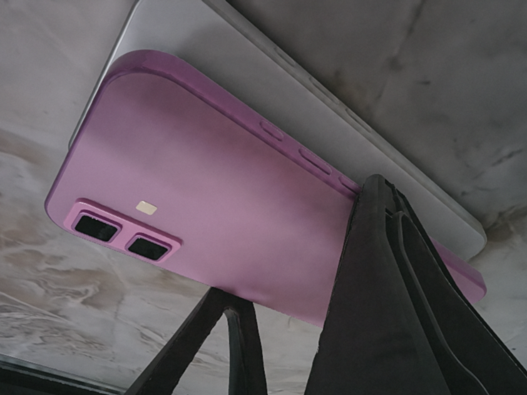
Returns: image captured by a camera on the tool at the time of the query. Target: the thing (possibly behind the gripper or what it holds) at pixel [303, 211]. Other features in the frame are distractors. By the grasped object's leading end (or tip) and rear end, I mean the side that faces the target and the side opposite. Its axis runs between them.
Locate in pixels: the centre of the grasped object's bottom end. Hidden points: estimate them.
x=295, y=246
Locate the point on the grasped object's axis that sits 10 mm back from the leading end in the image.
x=294, y=270
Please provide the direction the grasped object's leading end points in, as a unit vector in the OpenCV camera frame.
[0.03, -0.82, 0.57]
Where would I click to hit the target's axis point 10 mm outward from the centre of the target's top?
x=304, y=232
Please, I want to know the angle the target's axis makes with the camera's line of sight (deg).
47
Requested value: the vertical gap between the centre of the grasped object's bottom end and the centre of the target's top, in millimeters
11
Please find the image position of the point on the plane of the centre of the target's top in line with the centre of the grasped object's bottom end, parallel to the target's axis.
x=294, y=222
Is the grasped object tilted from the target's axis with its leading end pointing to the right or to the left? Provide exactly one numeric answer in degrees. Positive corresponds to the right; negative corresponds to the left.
+1
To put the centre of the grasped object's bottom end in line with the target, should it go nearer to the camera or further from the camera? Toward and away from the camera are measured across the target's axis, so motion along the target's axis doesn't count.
nearer
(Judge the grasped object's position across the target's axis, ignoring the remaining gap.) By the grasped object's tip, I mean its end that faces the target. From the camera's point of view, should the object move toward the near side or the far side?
Toward the near side.
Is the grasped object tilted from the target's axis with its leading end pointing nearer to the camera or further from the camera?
nearer
